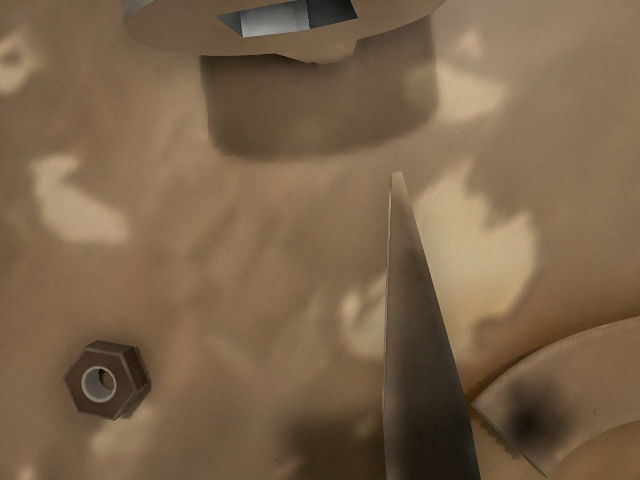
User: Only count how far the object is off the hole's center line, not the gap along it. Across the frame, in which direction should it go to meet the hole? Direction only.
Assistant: left
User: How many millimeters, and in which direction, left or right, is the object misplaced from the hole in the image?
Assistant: 9.3 mm, right
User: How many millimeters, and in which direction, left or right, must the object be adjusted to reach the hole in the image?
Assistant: 9.3 mm, left
